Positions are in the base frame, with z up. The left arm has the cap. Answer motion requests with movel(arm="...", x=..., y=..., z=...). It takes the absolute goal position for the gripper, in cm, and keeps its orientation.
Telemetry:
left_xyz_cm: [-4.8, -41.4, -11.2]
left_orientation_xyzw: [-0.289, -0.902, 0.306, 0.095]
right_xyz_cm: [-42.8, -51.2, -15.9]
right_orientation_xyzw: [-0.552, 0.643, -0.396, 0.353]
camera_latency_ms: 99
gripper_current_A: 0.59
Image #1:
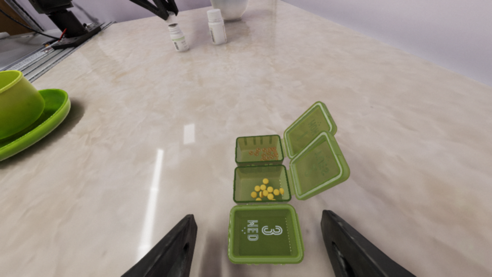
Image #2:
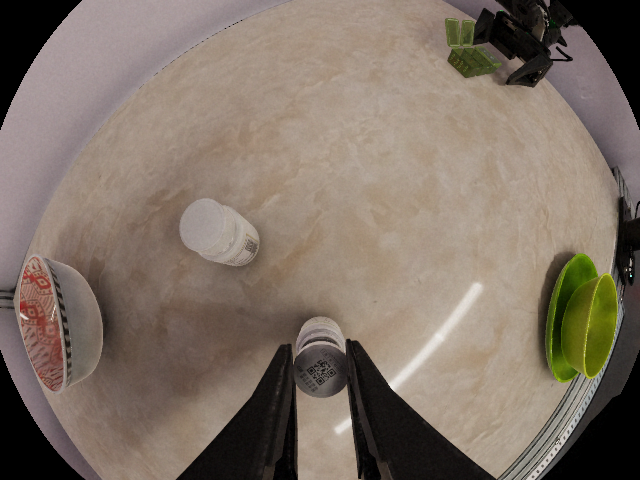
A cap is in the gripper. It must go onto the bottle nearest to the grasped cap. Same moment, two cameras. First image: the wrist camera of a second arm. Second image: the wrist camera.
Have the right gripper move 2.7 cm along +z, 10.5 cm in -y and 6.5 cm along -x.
movel(arm="right", x=-49.3, y=-61.7, z=-13.2)
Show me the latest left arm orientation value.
[-0.289, -0.902, 0.306, 0.095]
